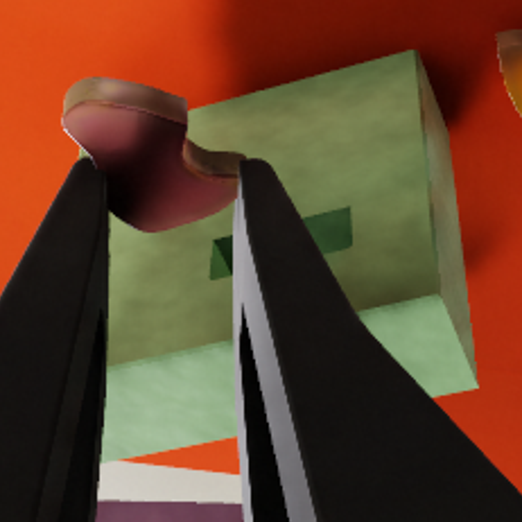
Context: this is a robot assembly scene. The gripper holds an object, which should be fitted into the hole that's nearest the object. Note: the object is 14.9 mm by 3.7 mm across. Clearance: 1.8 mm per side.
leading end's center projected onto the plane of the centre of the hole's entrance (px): (265, 337)
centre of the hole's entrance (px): (280, 243)
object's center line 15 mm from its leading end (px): (123, 127)

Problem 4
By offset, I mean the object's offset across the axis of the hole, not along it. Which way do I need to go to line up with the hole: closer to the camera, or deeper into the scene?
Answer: Deeper into the scene.

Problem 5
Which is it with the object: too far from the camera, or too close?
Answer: Too close to the camera, 13.5 mm.
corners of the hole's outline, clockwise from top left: (212, 239), (351, 206), (352, 247), (208, 281)

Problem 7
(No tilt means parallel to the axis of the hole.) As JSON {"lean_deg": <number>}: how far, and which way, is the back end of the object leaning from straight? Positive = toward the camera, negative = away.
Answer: {"lean_deg": 7}

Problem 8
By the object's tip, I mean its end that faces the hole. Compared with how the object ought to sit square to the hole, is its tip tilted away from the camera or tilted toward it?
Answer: Away from the camera
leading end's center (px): (197, 208)

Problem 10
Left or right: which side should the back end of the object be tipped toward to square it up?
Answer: Right
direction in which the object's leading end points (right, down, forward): [0.49, 0.61, 0.63]
